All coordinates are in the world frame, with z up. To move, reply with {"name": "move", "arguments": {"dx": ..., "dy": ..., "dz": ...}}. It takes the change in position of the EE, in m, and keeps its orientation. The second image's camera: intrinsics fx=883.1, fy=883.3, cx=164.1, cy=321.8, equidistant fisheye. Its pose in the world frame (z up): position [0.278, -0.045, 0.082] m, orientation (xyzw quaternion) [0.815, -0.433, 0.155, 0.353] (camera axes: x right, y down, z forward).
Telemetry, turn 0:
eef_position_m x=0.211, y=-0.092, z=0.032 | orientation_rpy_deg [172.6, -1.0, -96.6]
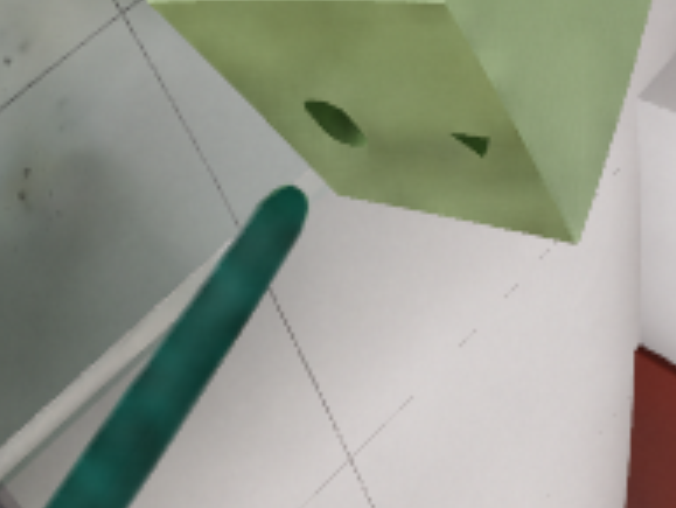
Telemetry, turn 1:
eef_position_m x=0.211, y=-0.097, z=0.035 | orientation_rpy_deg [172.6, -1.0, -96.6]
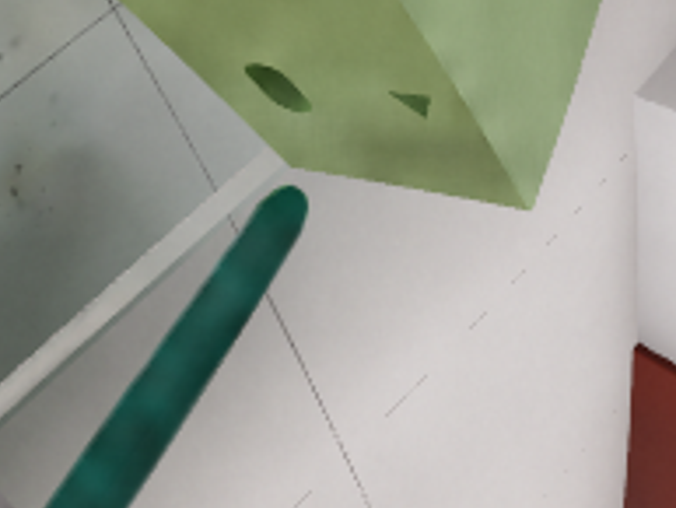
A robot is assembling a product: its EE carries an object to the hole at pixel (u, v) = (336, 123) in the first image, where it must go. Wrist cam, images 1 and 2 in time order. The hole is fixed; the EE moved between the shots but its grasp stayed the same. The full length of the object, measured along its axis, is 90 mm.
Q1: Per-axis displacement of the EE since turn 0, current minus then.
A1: x=0.000, y=-0.005, z=0.003
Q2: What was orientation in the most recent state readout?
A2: [172.6, -1.0, -96.6]
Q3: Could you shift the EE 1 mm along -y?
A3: {"name": "move", "arguments": {"dx": 0.000, "dy": -0.001, "dz": 0.000}}
